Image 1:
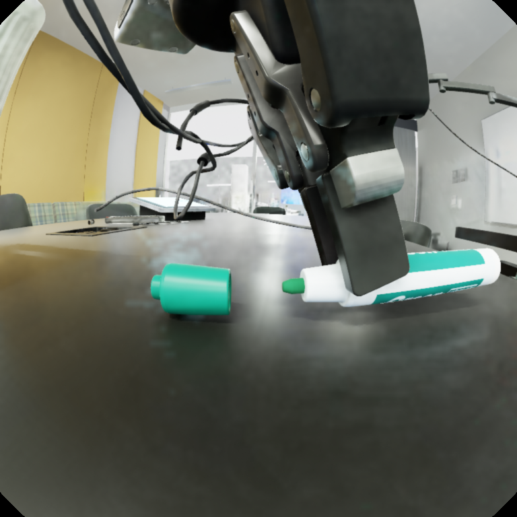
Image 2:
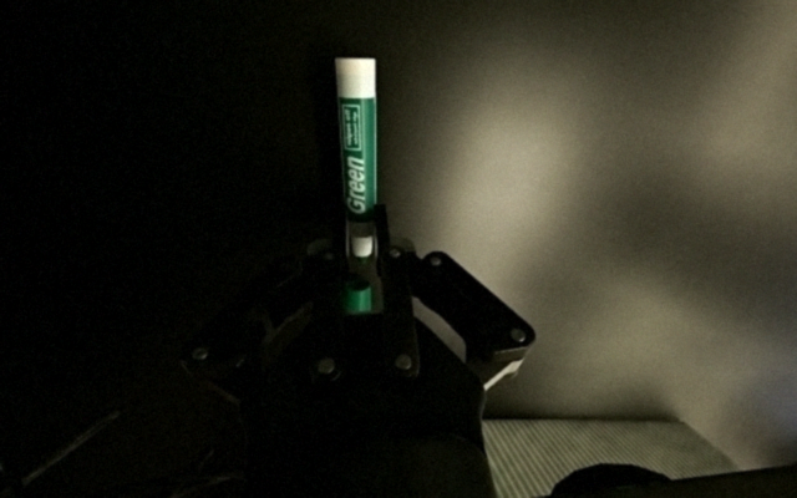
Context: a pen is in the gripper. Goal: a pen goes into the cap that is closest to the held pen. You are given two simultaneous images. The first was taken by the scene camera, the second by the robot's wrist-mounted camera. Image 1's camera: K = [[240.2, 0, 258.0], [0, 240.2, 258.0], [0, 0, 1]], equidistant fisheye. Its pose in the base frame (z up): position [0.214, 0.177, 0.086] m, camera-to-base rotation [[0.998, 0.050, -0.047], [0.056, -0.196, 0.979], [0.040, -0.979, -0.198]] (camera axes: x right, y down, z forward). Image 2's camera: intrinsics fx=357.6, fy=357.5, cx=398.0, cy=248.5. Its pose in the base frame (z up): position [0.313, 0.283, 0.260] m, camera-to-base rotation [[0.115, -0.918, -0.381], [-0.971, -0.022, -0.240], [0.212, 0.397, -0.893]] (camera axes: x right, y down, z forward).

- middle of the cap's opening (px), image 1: (229, 292)
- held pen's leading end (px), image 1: (282, 286)
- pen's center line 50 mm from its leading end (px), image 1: (407, 276)
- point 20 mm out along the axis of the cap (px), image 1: (287, 293)
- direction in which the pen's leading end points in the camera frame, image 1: [-1.00, 0.05, -0.05]
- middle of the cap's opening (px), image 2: (357, 284)
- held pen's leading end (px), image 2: (362, 262)
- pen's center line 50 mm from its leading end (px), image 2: (359, 184)
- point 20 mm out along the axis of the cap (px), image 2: (356, 256)
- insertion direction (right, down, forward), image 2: [-0.03, 0.92, 0.40]
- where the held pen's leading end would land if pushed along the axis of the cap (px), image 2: (363, 287)
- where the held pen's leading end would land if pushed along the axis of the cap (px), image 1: (229, 285)
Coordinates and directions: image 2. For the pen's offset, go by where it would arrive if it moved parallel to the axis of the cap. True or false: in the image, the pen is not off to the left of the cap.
True
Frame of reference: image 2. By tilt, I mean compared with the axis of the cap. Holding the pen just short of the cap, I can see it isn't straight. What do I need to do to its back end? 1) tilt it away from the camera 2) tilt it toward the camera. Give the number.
1
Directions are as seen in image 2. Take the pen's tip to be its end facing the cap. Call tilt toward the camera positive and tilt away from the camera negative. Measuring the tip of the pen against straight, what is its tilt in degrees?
-5°
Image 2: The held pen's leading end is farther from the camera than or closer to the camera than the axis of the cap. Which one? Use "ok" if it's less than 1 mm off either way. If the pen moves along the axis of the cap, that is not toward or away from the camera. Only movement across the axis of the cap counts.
closer
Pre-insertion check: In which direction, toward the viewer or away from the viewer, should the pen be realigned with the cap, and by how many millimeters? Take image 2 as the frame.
Away from the viewer, 3.1 mm
